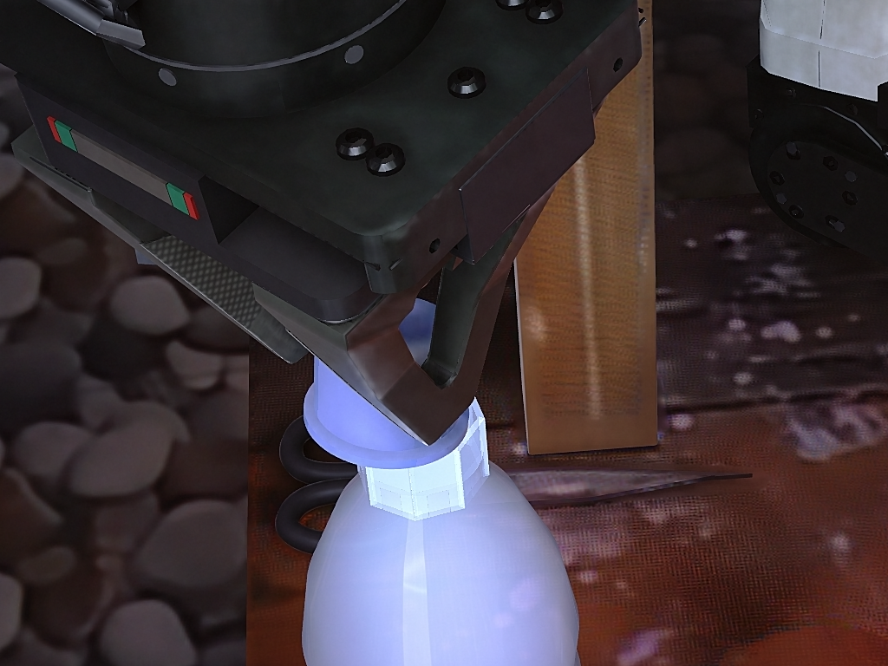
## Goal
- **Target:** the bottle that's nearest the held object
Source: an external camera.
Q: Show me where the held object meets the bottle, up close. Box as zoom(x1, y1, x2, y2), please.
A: zoom(180, 270, 550, 640)
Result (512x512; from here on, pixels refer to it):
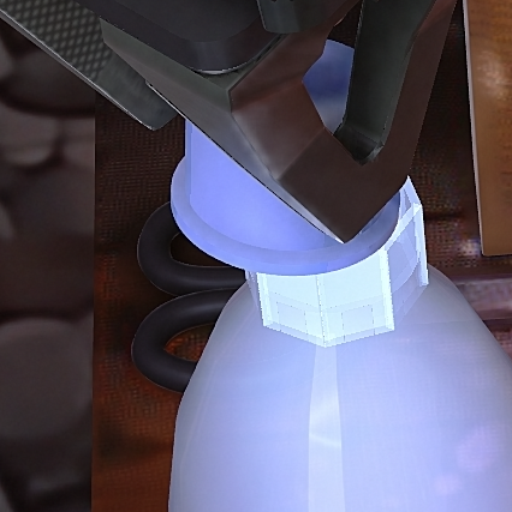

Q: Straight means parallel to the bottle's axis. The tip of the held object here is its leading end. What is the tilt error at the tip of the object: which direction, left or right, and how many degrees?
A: Left, 8.7°

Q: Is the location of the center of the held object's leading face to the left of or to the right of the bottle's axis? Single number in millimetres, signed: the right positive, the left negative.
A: -6

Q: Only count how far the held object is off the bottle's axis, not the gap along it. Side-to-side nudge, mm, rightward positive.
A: 6 mm

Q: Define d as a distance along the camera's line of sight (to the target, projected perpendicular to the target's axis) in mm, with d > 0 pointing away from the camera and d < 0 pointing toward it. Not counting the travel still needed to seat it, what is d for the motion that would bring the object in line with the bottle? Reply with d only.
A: 7

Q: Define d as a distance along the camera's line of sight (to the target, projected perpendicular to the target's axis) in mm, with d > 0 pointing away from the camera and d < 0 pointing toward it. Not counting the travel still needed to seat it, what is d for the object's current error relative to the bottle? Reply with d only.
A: -7

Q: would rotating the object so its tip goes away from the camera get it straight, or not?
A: yes

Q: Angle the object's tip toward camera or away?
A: away

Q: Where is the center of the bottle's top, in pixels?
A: (328, 203)

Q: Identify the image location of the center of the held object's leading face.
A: (285, 202)

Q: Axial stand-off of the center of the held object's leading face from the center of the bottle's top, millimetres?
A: 7 mm

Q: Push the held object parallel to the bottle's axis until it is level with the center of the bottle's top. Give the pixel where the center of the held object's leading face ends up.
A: (289, 238)
